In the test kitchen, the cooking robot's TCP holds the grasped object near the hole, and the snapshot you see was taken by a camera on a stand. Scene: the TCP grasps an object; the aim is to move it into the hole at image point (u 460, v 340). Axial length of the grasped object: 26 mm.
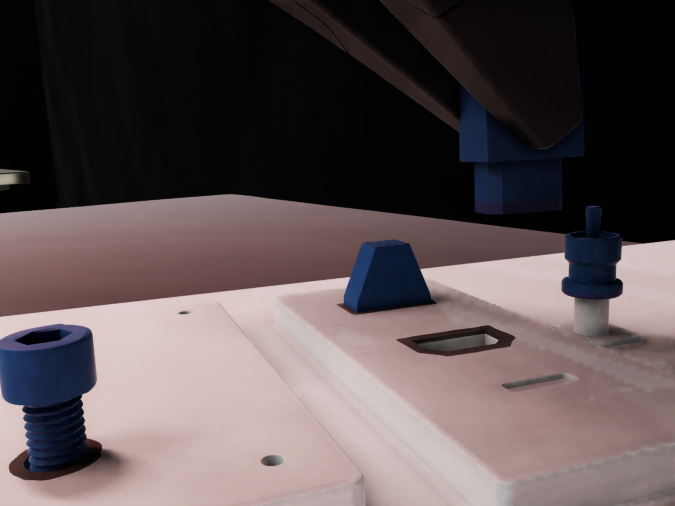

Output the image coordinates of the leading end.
(520, 210)
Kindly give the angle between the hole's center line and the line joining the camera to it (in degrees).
73°
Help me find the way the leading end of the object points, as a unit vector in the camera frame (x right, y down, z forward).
[0.05, 0.99, 0.15]
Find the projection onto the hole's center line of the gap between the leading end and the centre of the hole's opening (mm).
28 mm
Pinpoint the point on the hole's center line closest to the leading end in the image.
(459, 210)
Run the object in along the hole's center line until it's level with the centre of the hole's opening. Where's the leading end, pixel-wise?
(519, 345)
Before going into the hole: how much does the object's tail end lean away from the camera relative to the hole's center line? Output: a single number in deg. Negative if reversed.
1
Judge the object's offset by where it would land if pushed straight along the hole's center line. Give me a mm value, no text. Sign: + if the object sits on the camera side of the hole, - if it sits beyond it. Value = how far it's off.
2
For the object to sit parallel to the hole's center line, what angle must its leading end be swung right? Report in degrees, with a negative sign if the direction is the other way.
-1
